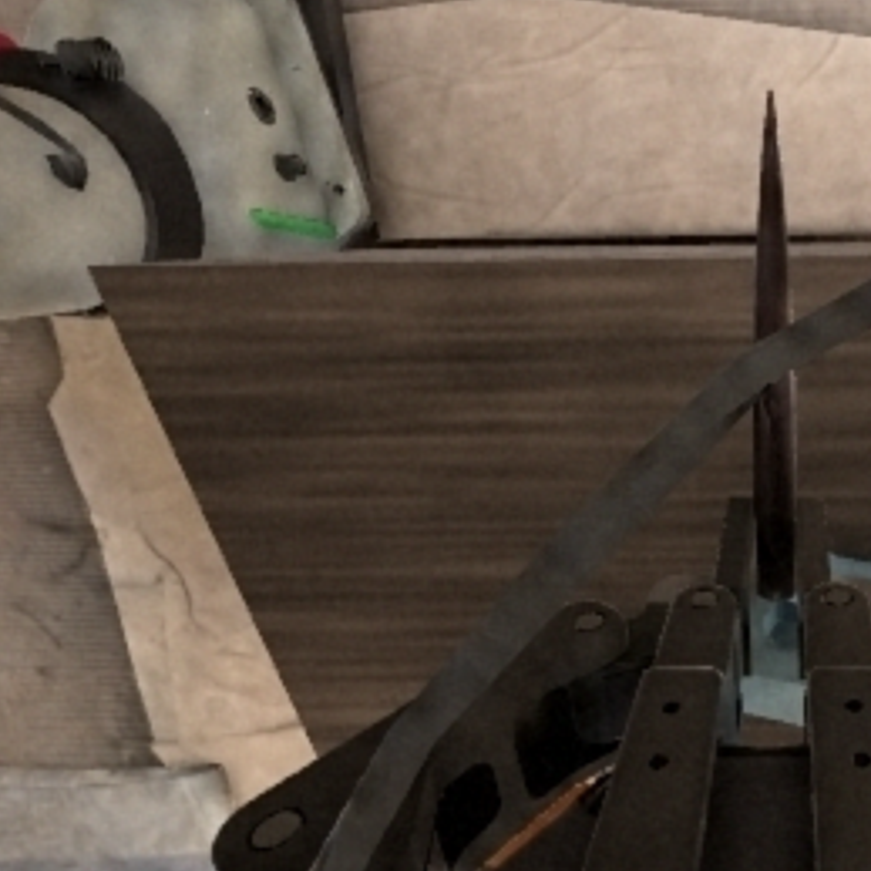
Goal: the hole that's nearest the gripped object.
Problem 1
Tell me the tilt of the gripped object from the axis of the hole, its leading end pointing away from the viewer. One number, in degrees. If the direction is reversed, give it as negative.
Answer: -19
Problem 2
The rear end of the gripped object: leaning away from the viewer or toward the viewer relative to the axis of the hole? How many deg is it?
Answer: Away, 19°
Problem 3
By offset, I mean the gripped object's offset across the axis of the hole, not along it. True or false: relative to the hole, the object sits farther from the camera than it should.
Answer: False
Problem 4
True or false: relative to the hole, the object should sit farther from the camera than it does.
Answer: True
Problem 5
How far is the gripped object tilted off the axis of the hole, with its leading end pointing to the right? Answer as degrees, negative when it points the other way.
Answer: -1
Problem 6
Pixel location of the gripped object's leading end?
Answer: x=776, y=587
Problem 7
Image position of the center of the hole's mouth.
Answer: x=791, y=623
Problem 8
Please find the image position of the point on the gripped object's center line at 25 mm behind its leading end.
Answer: x=775, y=498
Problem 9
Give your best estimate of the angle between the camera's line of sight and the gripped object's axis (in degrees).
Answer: 50°
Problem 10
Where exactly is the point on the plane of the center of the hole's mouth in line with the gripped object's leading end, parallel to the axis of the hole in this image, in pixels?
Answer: x=778, y=641
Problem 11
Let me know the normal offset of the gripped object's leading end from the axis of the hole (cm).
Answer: 0.63 cm
